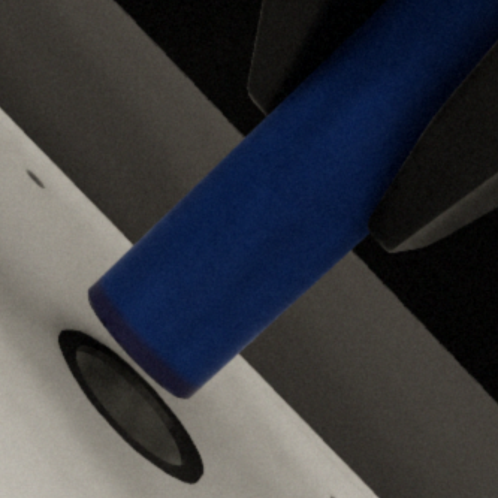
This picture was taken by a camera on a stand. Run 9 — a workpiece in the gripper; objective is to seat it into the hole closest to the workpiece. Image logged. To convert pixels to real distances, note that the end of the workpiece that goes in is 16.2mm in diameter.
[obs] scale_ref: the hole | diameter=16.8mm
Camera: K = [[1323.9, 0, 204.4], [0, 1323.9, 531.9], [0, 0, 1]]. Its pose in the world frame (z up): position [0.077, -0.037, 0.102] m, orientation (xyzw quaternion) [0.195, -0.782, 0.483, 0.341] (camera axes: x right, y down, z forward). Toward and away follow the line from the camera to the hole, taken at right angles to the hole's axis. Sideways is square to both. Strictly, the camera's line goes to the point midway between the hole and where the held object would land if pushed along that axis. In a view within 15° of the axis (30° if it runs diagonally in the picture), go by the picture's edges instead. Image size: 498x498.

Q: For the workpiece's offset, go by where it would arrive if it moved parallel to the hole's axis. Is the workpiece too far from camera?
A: Yes
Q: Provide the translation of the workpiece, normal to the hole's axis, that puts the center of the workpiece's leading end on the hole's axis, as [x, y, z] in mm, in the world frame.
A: [-3.7, 3.3, 0.0]
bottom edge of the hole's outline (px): (186, 463)
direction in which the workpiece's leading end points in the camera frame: [-0.73, 0.65, 0.22]
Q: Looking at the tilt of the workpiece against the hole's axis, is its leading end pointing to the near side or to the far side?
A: near side
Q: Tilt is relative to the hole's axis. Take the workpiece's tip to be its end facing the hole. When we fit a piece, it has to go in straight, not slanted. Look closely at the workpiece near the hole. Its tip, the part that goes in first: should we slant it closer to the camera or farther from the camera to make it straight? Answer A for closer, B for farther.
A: B
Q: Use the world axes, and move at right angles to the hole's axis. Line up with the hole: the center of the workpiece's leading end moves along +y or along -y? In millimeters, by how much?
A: +y, 3.3 mm
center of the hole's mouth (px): (132, 405)
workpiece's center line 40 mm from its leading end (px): (416, 83)
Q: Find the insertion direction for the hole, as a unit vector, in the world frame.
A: [0.00, 0.00, -1.00]
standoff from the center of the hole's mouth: 4.2 mm
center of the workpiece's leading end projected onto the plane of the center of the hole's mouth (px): (109, 372)
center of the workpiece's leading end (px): (136, 346)
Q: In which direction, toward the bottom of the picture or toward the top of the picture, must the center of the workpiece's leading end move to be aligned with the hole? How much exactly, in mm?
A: down, 4.4 mm
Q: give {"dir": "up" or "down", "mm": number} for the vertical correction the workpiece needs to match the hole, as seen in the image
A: {"dir": "down", "mm": 4.4}
